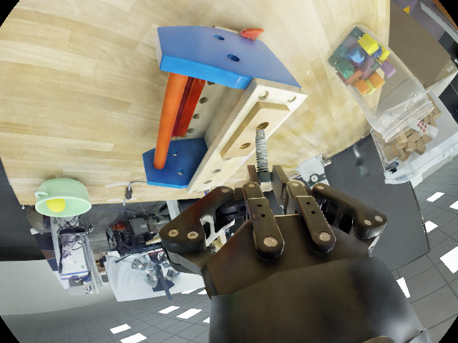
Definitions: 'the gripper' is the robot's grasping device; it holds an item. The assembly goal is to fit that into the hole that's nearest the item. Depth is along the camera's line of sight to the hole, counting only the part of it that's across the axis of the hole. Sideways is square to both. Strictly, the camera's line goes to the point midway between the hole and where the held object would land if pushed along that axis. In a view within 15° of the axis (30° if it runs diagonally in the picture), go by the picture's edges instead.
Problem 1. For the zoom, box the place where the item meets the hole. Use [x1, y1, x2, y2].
[220, 90, 320, 190]
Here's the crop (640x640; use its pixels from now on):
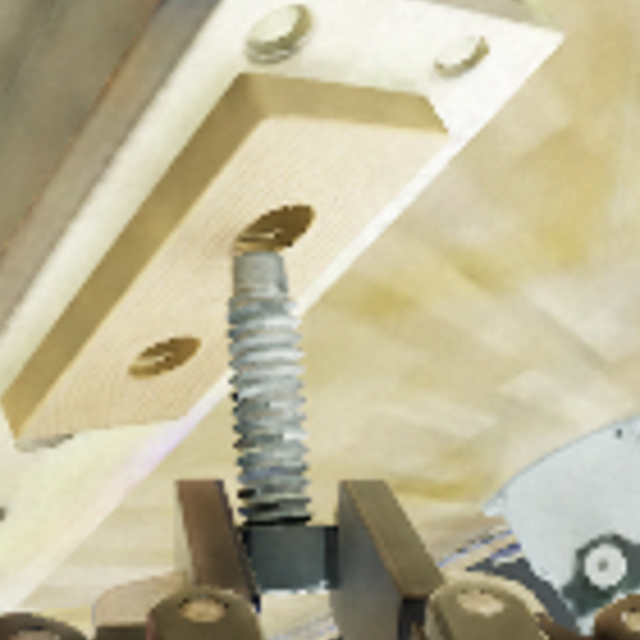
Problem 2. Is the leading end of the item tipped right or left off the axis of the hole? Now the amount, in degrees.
right, 21°
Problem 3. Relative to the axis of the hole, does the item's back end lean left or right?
left
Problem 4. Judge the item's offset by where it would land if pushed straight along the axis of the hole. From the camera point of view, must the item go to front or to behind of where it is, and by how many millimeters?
To behind, 2.4 mm
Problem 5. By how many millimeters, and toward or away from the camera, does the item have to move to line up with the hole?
2.4 mm away from the camera.
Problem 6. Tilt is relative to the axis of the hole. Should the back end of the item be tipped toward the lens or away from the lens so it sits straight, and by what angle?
Toward the lens, 6°
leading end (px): (257, 257)
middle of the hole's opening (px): (276, 231)
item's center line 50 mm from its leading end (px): (280, 587)
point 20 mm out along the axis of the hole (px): (331, 338)
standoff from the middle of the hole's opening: 3.8 mm
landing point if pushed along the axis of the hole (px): (247, 238)
